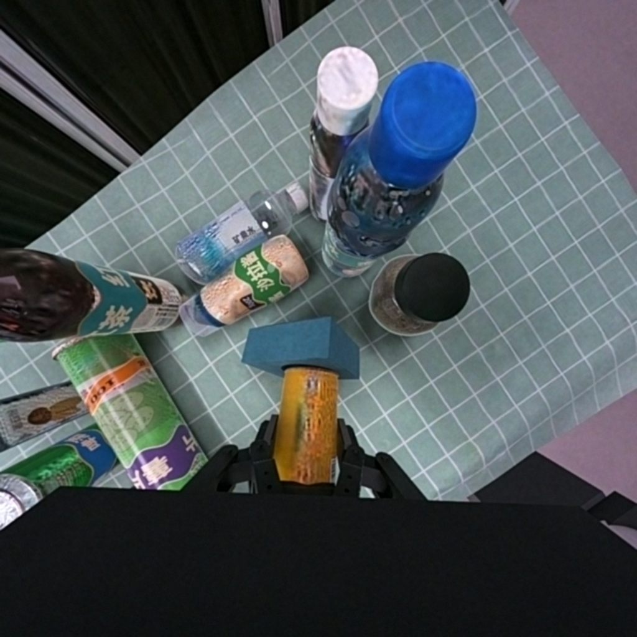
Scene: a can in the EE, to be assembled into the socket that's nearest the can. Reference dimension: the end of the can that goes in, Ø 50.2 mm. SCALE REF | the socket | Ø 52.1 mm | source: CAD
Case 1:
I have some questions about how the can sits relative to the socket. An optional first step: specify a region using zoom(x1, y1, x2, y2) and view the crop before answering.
zoom(240, 350, 410, 520)
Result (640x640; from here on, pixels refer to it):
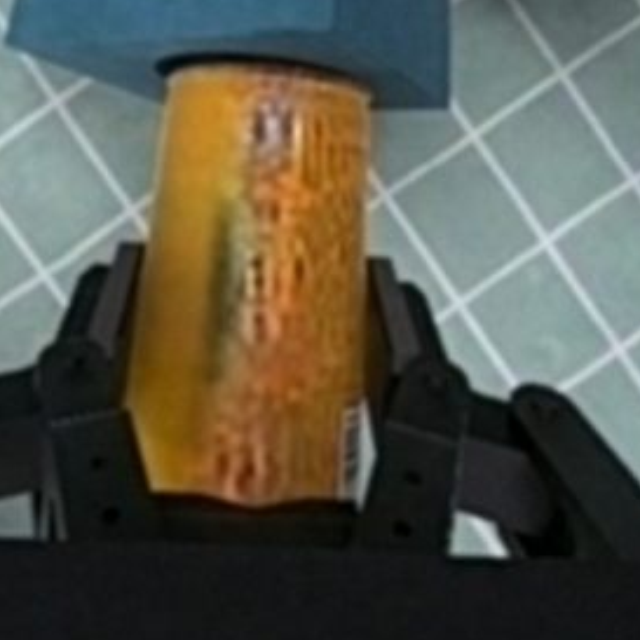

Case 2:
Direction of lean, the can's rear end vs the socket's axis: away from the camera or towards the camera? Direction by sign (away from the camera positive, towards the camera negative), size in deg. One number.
1

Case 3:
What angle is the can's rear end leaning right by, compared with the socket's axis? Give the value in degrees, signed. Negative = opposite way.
1

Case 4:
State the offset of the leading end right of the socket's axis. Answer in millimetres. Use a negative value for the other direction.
3.1

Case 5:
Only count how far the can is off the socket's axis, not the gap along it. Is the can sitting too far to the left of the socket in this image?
No

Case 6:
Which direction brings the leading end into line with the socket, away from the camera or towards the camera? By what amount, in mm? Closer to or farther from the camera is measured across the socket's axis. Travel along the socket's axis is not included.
Can't tell exactly from this view: somewhere between 4.0 mm towards and 7.0 mm away. A closer look or another angle would help.

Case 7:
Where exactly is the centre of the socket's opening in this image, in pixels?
(257, 79)

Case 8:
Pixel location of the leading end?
(269, 86)

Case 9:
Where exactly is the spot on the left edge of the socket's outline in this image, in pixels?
(153, 69)

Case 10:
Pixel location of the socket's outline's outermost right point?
(361, 90)

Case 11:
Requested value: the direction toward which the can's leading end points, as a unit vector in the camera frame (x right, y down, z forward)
[0.07, -0.90, 0.43]

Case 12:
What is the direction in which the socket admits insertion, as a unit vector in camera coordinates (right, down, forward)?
[0.09, -0.89, 0.44]

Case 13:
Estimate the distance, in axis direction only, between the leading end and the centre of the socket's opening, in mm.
1.4 mm

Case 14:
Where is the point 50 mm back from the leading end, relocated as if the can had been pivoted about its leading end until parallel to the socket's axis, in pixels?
(246, 315)

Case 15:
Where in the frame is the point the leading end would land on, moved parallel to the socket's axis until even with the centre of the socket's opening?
(270, 80)
